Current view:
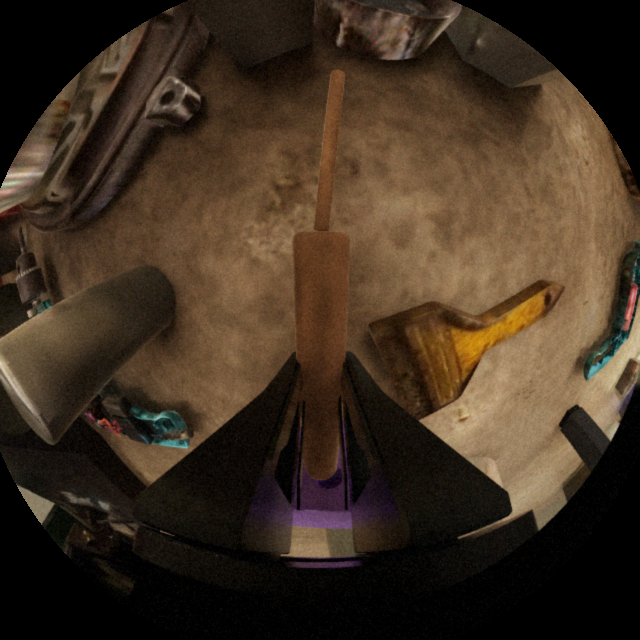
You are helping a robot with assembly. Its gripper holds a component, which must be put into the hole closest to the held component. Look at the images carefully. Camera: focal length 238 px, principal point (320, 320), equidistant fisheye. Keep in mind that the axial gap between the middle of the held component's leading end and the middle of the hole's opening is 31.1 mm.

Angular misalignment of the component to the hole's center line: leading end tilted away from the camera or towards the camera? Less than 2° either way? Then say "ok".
ok
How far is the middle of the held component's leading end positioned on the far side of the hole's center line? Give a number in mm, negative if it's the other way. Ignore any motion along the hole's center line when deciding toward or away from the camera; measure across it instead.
-9.8
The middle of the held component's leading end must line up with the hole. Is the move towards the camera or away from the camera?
away
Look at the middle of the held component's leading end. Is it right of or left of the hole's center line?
left
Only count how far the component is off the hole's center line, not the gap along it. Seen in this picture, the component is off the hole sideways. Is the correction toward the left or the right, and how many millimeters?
Toward the right, 4.0 mm
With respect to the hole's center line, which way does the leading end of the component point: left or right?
left
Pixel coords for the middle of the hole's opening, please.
(329, 476)
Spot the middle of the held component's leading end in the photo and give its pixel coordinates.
(320, 468)
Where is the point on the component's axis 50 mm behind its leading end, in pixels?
(321, 408)
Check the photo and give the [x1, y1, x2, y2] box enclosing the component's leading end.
[305, 456, 335, 481]
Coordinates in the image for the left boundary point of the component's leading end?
(305, 470)
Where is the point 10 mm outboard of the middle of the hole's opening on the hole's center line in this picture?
(327, 470)
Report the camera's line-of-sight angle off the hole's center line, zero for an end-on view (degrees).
28.2°
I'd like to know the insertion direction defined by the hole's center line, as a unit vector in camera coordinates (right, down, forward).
[0.12, 0.90, 0.41]
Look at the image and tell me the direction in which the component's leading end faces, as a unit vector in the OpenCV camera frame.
[-0.01, 0.93, 0.37]
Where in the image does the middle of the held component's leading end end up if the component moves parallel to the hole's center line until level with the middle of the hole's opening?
(326, 489)
